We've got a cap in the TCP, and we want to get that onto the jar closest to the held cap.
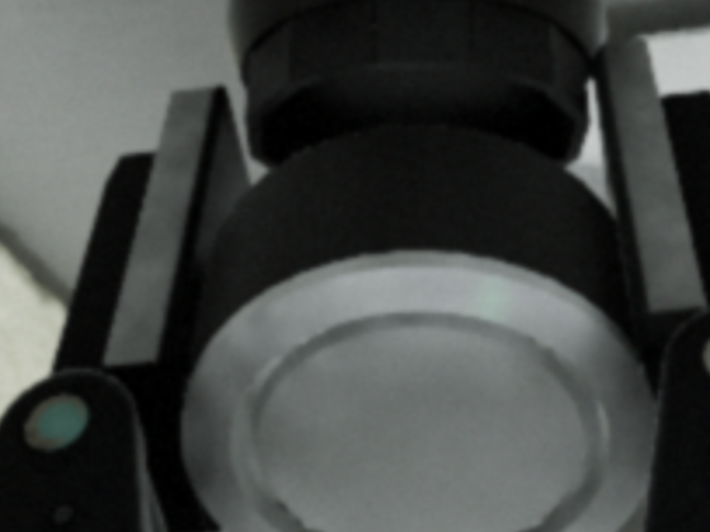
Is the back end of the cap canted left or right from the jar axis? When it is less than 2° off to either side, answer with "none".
none
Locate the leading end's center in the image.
(419, 292)
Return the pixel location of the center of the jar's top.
(416, 139)
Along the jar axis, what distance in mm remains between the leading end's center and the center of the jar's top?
15 mm
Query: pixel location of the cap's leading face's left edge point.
(205, 293)
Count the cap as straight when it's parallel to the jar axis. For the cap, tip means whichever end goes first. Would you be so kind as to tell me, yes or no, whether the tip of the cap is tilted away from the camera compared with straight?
Yes
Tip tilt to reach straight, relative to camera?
25° toward the camera.
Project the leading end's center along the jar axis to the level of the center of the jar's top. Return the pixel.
(418, 146)
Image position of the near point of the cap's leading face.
(419, 122)
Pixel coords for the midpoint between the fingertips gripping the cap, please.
(421, 124)
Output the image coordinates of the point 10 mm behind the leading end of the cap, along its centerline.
(420, 381)
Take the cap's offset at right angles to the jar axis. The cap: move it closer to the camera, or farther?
Closer
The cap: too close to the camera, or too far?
Too far
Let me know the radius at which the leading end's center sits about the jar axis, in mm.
2
